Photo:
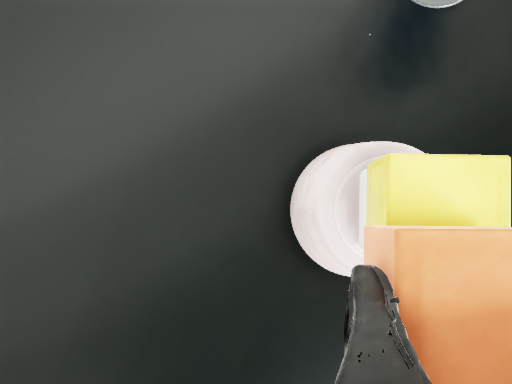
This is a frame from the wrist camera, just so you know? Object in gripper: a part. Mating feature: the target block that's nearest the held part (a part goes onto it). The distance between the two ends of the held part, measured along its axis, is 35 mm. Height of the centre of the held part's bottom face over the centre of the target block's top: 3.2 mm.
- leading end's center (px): (427, 290)
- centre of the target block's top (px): (449, 215)
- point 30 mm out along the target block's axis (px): (496, 216)
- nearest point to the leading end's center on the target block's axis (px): (453, 215)
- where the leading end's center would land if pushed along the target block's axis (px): (424, 288)
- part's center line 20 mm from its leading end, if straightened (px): (453, 304)
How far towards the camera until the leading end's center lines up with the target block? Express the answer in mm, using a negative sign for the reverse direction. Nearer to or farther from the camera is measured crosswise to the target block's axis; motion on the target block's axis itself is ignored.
-1.7
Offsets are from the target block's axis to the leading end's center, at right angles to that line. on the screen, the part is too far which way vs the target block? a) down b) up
a
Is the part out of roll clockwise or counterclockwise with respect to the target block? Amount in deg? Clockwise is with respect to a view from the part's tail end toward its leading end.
0.8° counterclockwise
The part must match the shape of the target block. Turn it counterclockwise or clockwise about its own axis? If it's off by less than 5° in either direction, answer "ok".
ok
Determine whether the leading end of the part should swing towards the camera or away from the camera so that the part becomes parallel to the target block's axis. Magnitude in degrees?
0.6° away
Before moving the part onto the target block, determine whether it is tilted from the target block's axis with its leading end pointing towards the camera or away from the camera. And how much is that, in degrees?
0.6° towards
